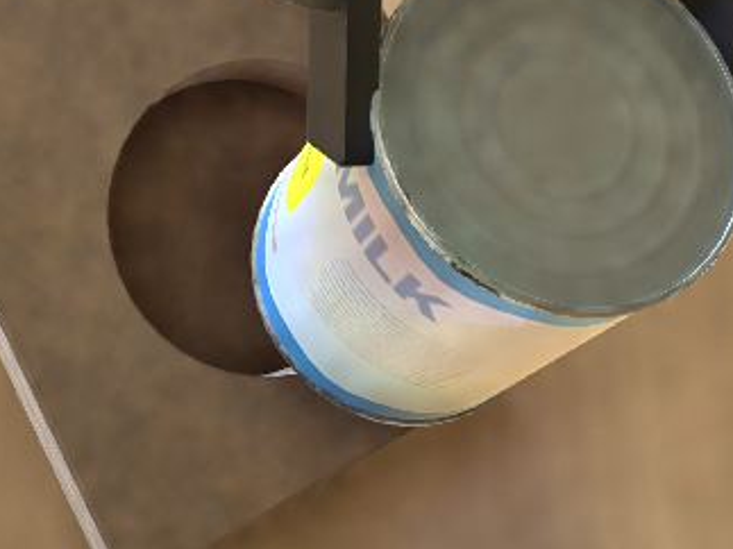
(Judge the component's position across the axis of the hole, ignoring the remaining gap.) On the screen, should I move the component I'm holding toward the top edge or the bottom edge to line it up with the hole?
top
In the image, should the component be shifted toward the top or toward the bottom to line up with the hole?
Toward the top
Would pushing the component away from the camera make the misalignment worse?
Yes
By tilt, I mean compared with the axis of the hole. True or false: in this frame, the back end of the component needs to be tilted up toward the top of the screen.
False
